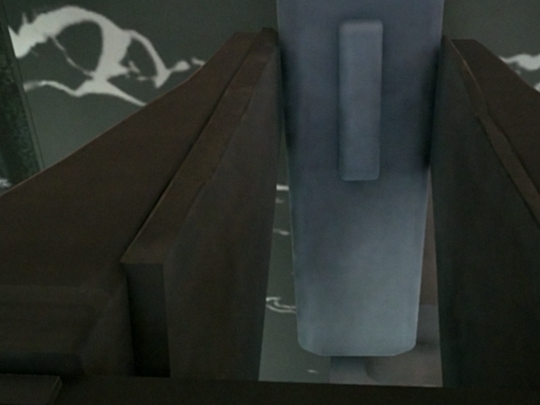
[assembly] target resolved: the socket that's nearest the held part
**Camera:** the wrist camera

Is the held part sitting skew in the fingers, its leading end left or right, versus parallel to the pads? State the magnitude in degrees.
Right, 1 degree
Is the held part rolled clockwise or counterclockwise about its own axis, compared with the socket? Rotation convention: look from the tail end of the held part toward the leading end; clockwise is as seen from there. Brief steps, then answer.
Across its leading end, its midline runs from (304, 331) to (406, 330)
Matched to the socket, that would run from (304, 329) to (406, 332)
So it's rolled about 3° counterclockwise
Final answer: Counterclockwise
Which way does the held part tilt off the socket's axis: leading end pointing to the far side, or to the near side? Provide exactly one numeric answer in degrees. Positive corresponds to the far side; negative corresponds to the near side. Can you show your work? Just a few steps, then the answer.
Leading end at (355, 330)
50 mm back along its center line: (357, 104)
If it were straight, that would be at (361, 135)
The difference has a component of 34.0 px to the far side
At about 3.98 px/mm, that's 34.0 / 3.98 = 8.5 mm
Its tail end leans asin(8.5 / 50) = 10° that way, so its leading end points to the near side
Final answer: -10
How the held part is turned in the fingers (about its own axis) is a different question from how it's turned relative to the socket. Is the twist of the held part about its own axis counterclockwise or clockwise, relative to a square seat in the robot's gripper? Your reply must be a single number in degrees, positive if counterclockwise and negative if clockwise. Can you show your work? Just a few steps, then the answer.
Across its leading end, its midline runs from (304, 331) to (406, 330)
Square in the fingers, that would run from (304, 329) to (406, 332)
So it's rolled about 2° counterclockwise
Final answer: 2
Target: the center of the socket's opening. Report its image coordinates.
(425, 342)
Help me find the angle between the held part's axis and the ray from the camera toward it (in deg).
46 degrees
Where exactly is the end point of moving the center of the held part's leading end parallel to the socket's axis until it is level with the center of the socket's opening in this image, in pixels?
(354, 339)
